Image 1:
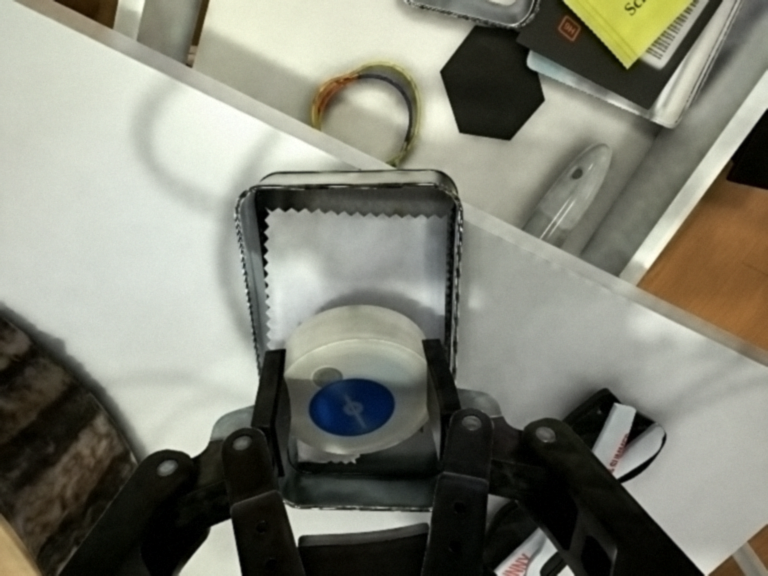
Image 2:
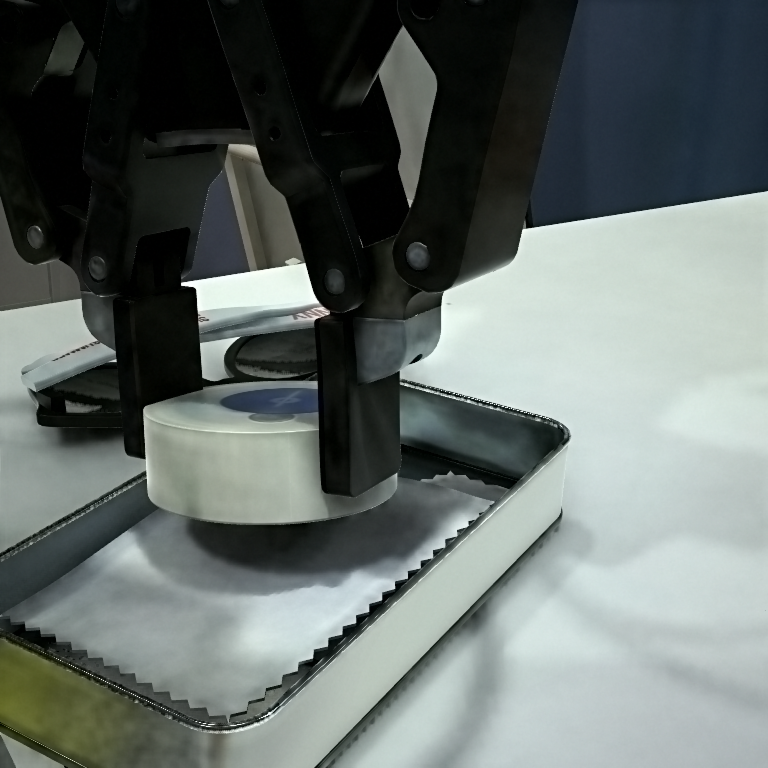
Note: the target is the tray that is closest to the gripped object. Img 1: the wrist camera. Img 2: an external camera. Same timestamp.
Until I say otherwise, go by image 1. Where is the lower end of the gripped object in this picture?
x=356, y=363
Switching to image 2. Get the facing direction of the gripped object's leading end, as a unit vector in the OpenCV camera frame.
[0.01, 0.98, 0.19]
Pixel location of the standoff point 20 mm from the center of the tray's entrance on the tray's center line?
x=301, y=422
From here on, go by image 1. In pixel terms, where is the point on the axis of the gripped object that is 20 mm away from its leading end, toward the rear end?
x=359, y=402
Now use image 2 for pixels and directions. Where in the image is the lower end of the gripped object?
x=273, y=488
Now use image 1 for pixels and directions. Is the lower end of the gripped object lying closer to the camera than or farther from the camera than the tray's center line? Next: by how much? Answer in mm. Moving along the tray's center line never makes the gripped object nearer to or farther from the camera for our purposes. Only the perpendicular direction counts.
Closer, 9 mm
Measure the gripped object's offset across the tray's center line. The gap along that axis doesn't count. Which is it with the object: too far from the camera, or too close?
Too close to the camera, 9 mm.
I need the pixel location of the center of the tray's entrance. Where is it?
x=355, y=373
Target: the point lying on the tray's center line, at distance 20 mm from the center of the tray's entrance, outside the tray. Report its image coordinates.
x=349, y=404
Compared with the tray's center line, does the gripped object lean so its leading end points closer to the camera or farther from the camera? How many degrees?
Closer, 8°
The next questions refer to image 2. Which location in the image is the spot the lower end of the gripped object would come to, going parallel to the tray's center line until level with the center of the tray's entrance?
x=273, y=513
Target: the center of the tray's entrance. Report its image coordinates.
x=301, y=499
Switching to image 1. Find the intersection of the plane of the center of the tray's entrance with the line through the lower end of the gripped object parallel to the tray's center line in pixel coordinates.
x=357, y=354
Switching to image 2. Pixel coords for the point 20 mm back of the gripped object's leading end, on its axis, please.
x=270, y=402
